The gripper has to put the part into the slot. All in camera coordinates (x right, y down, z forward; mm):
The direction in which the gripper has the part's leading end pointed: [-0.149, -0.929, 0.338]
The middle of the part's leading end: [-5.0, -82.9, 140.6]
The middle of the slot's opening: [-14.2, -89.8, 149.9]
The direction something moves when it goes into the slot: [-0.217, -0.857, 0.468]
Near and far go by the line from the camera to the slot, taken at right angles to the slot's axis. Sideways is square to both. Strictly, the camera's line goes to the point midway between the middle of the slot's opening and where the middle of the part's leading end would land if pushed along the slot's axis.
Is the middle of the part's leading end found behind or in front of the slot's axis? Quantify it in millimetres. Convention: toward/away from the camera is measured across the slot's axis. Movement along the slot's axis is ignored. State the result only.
3 mm in front

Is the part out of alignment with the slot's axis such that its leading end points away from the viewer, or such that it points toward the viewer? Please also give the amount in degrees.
7° toward

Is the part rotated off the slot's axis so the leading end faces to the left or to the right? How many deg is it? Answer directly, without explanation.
6° right

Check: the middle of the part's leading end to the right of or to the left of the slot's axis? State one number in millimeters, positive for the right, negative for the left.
8
